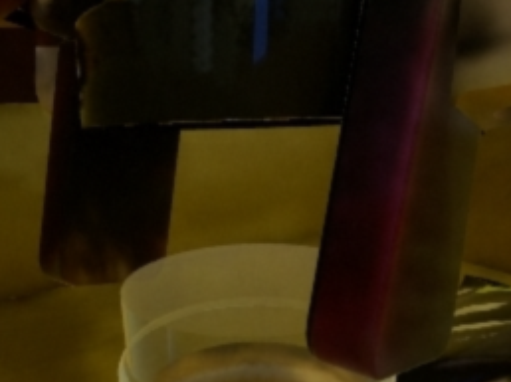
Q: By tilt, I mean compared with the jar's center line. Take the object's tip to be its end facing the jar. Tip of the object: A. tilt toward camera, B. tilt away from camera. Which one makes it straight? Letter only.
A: B
